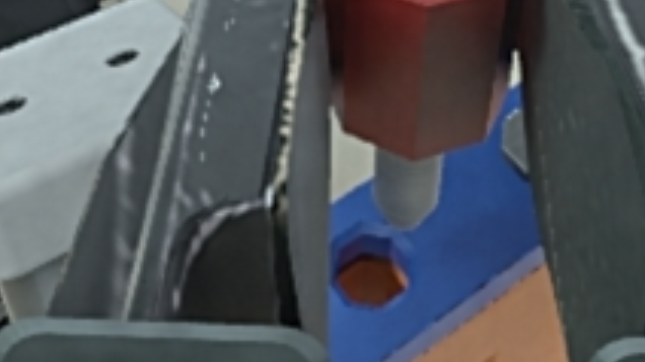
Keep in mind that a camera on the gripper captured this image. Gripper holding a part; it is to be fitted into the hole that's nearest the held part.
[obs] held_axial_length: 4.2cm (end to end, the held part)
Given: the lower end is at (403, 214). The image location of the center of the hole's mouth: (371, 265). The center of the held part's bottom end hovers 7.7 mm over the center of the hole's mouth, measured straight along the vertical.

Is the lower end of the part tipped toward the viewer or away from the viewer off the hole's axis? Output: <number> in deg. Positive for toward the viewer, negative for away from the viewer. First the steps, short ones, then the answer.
If it were straight, the part would be seen about 29° from end-on
It's seen about 34° from end-on
Its top leans 34 - 29 = 5° away from the viewer, so its lower end points toward the viewer
So: 5
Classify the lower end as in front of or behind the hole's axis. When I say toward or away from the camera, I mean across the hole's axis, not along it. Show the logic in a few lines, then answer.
Lower end at (403, 214), hole at (371, 265)
Gap along the axis ≈ 7.7 mm
Pushed straight in, it lands at (400, 248)
Its miss has a component of 19.5 px away from the viewer
Scale that way ≈ 8.53 px/mm
Offset = 19.5 / 8.53 = 2.3 mm
So: Behind
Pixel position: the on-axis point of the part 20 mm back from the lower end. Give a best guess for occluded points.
(413, 94)
